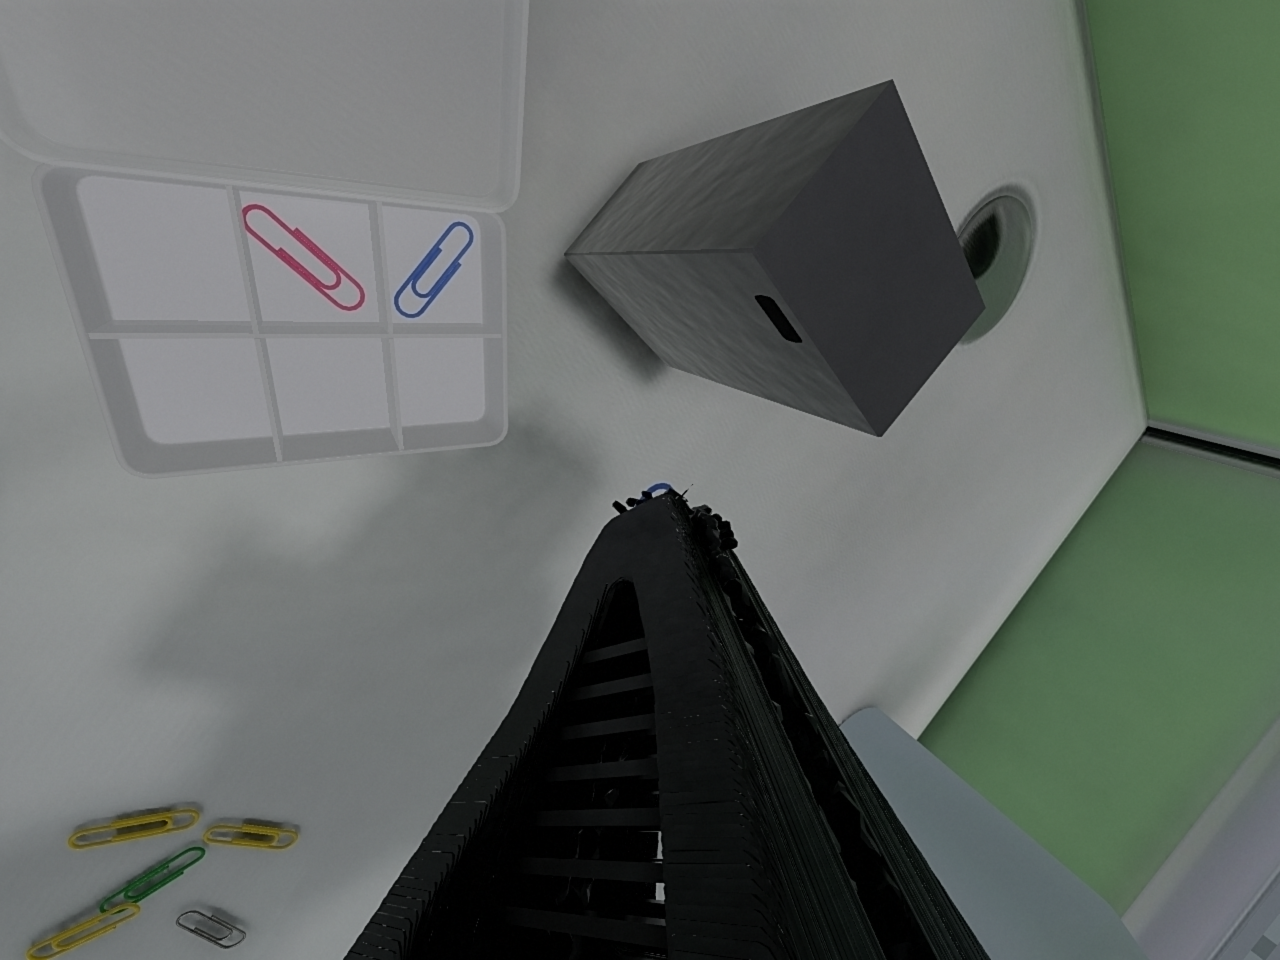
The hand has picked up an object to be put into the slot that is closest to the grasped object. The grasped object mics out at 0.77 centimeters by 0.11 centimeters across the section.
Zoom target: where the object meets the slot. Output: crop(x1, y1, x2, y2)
crop(640, 260, 940, 560)
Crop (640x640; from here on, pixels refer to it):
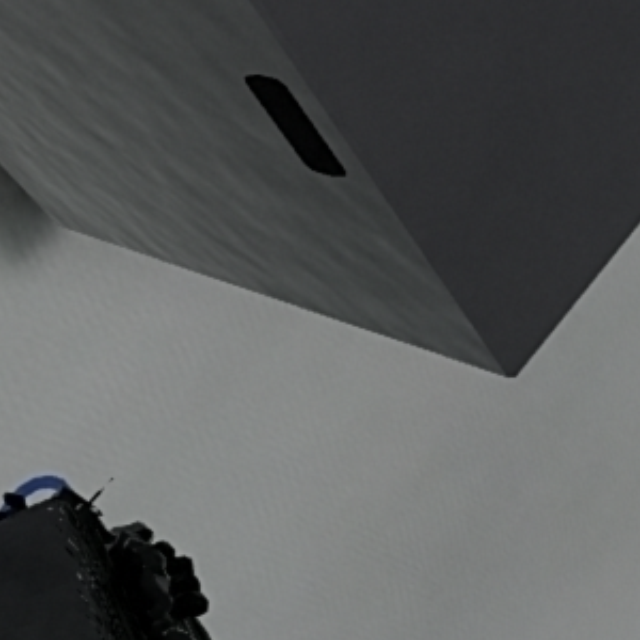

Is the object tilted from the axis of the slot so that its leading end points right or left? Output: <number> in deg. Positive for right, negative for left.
-4

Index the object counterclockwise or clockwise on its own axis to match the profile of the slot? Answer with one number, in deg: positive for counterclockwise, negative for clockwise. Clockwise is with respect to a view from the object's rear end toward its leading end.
10

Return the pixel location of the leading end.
(64, 479)

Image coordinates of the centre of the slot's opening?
(295, 127)

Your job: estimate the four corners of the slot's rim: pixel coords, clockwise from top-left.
(238, 72), (279, 76), (352, 180), (310, 172)

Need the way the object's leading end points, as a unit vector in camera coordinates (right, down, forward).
[0.57, -0.82, -0.05]

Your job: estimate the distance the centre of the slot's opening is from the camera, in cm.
10.2 cm

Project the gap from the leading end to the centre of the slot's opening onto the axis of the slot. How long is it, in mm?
34.1 mm

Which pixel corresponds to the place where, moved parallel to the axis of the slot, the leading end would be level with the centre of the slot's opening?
(329, 154)
